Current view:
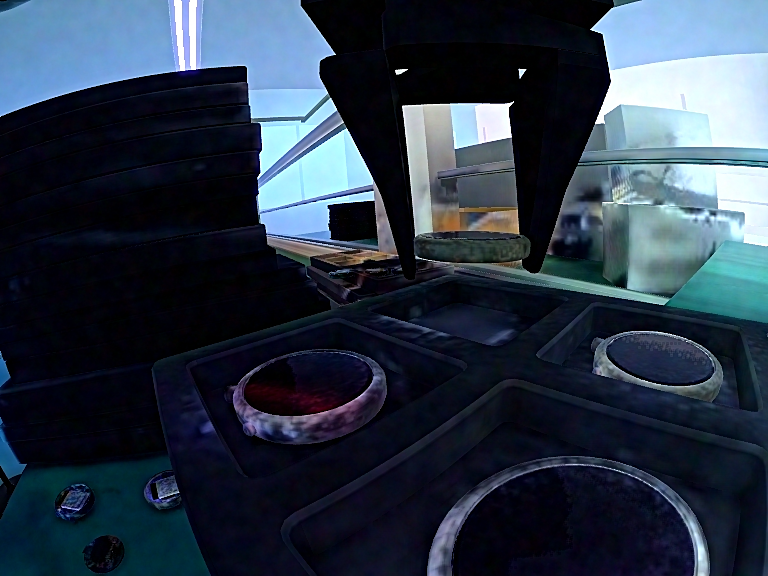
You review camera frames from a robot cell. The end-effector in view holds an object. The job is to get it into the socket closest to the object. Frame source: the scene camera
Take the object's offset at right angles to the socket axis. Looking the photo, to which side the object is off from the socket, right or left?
Right

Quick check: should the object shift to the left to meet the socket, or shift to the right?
It should shift to the left.

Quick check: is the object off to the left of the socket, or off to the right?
It's off to the right.

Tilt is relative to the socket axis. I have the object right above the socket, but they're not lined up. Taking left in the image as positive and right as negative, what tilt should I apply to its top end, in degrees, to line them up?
2.4°

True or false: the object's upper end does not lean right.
false

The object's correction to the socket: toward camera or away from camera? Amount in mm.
Away from camera, 5 mm.

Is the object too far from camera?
No

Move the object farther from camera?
Yes
